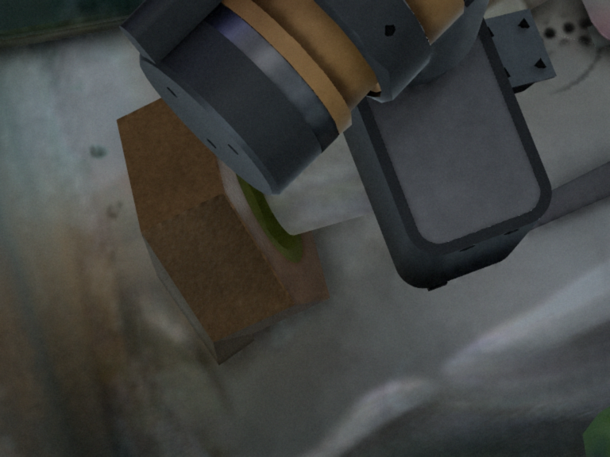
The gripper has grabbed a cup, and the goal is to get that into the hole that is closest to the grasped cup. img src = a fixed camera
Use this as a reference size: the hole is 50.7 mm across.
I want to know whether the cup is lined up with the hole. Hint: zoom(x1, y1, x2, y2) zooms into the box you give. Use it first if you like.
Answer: zoom(170, 50, 410, 290)
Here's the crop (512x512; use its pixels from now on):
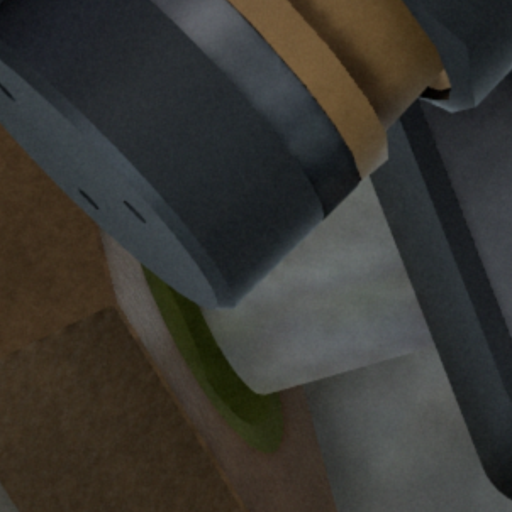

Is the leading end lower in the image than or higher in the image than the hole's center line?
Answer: higher

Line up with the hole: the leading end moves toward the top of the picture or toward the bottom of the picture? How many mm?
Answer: down, 1.3 mm

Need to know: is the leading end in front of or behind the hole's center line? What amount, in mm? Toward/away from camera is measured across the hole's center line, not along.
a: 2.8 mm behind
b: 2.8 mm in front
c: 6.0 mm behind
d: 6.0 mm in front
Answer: a

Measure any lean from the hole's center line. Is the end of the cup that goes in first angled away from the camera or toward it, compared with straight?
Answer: toward

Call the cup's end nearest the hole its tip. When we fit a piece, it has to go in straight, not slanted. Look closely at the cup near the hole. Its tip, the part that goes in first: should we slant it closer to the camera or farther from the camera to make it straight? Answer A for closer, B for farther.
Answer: B
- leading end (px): [217, 287]
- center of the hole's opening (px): [203, 302]
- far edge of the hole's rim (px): [234, 287]
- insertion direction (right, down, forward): [-0.88, 0.41, 0.25]
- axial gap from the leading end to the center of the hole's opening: 2.9 mm
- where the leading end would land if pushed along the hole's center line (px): [204, 294]
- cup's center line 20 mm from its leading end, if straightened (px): [312, 242]
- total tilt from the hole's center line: 3.0°
